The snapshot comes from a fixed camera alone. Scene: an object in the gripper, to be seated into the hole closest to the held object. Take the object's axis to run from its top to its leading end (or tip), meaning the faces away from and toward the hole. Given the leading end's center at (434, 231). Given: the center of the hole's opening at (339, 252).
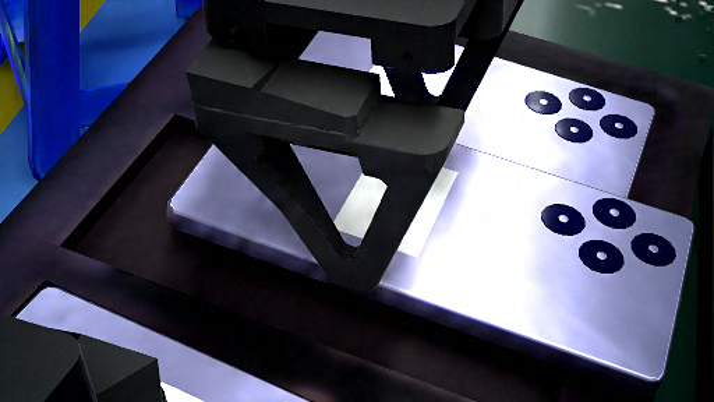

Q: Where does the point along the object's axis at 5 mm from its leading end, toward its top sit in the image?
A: (436, 221)
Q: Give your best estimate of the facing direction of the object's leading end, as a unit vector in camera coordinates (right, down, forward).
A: [-0.11, 0.72, 0.68]
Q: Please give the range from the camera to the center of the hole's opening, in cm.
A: 35.0 cm
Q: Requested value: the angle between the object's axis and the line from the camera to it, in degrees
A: 46°
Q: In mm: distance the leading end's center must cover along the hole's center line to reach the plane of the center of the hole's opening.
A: 5.2 mm
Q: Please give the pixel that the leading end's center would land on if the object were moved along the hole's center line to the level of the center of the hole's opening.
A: (432, 243)
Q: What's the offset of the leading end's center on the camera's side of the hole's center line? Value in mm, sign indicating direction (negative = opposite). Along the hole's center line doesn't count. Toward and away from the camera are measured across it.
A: -11.3
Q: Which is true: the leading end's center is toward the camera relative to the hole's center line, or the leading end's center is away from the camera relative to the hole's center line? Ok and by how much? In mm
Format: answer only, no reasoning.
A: Away, 11.3 mm
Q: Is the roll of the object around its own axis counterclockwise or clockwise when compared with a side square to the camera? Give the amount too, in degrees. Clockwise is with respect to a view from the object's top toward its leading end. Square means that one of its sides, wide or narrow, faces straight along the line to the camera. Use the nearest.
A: Clockwise, 9°
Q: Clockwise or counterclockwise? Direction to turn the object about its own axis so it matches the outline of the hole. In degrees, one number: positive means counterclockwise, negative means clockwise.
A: -1
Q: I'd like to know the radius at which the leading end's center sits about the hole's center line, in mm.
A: 31.7 mm
